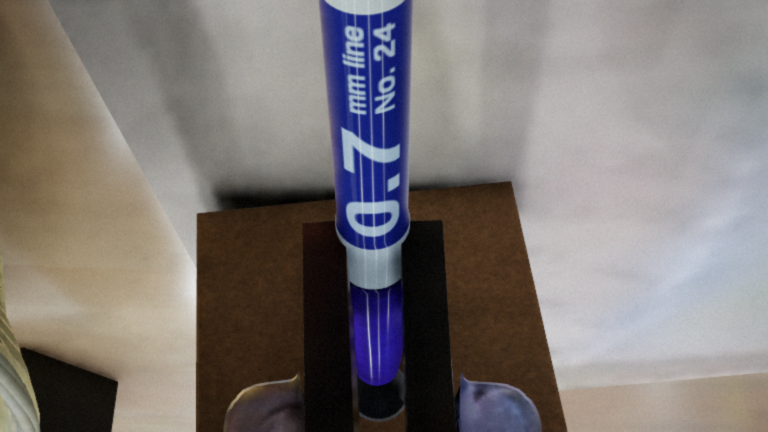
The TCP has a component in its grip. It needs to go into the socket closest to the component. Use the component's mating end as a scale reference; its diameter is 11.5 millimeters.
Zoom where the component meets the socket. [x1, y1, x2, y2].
[260, 222, 470, 432]
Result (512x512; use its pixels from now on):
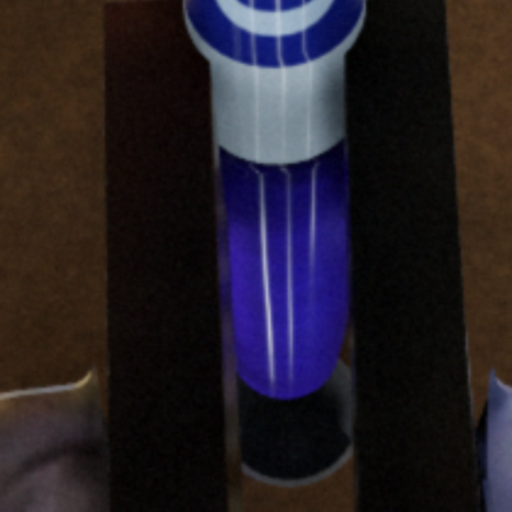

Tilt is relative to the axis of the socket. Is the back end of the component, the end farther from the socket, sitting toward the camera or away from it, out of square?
Away from it

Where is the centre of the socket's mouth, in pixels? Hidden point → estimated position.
(289, 412)

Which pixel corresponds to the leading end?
(285, 348)

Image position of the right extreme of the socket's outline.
(358, 407)

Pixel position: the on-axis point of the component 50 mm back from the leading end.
(275, 42)

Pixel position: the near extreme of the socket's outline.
(293, 479)

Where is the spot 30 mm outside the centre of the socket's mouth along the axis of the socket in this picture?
(281, 288)

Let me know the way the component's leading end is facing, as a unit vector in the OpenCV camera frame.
[0.01, 0.56, 0.83]

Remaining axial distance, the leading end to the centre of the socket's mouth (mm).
17.0 mm

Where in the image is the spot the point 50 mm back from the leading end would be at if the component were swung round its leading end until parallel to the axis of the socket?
(267, 74)

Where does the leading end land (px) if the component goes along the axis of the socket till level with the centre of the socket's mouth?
(289, 414)

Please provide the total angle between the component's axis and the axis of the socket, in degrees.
3°

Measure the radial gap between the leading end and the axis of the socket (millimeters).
0.2 mm
